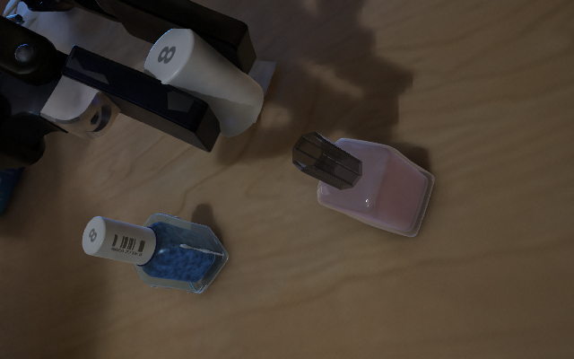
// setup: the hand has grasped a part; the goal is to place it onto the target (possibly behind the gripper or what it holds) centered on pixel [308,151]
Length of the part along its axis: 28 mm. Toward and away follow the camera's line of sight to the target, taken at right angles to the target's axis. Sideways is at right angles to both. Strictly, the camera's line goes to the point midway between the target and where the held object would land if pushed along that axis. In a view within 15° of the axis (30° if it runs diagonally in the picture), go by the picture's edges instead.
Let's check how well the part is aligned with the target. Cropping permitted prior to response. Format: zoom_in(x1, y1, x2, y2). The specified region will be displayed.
zoom_in(160, 0, 390, 230)
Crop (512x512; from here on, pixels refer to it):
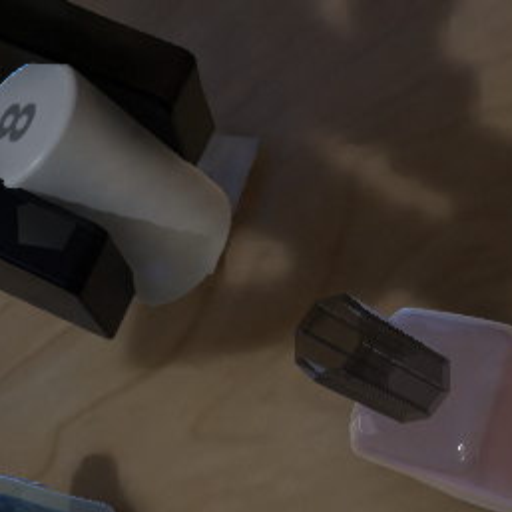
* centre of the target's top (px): [329, 337]
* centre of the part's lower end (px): [176, 242]
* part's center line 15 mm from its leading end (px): [94, 181]
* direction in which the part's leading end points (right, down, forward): [0.57, 0.38, 0.73]
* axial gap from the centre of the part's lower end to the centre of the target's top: 30 mm
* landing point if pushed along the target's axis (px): [313, 318]
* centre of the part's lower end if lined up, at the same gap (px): [191, 262]
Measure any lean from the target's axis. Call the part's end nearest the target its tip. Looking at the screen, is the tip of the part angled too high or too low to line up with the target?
Too low
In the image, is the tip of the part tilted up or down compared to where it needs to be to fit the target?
down
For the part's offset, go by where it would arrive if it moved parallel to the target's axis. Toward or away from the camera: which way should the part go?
Toward the camera
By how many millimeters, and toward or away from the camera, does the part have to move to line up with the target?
4 mm toward the camera.
